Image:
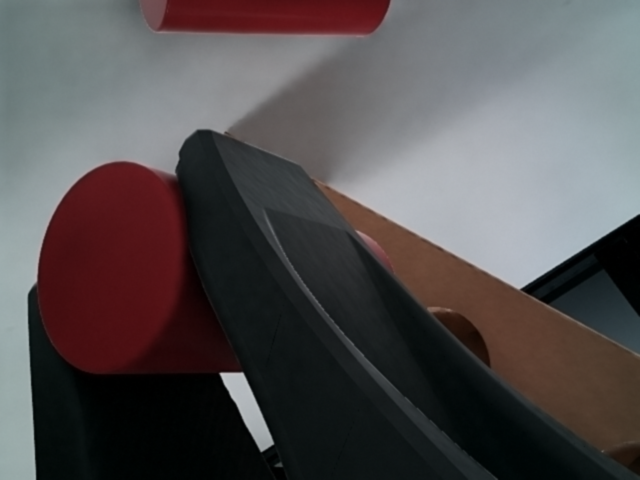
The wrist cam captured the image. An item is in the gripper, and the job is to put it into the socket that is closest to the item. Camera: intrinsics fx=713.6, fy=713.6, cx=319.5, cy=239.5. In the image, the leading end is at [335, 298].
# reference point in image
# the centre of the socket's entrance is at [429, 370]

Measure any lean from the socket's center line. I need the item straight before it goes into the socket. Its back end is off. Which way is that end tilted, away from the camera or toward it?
Toward the camera.
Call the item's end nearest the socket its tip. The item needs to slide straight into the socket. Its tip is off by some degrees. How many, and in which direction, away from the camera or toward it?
4 degrees, away from the camera.
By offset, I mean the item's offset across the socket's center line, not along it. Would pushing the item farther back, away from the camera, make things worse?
Yes
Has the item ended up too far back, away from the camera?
Yes
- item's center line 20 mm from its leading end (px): [262, 288]
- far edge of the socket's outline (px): [376, 355]
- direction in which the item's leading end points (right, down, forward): [0.55, 0.15, 0.82]
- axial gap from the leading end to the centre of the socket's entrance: 34.1 mm
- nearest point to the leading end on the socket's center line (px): [333, 348]
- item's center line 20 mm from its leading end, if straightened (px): [258, 273]
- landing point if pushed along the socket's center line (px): [429, 329]
